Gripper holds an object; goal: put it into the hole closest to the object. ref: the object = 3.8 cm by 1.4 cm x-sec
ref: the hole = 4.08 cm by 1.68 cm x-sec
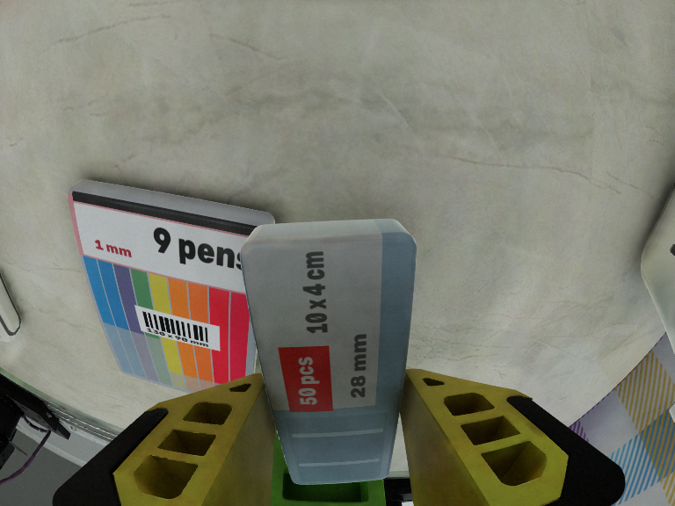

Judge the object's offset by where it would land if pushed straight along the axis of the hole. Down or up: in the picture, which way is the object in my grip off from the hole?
up

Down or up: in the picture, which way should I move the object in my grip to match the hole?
down

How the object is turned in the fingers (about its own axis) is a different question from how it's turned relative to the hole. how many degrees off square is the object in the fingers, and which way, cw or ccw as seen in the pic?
2° ccw

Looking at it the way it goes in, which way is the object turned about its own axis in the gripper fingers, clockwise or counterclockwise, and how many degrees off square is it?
2° counterclockwise

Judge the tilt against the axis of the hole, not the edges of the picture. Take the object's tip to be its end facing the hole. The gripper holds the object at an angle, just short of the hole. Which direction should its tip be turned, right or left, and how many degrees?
Left, 15 degrees

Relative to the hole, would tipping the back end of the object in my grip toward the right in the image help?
Yes

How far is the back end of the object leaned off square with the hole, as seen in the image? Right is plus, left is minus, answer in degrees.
-15°

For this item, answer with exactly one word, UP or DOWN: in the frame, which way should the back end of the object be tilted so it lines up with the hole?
DOWN

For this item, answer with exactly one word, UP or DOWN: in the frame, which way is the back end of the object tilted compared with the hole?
UP
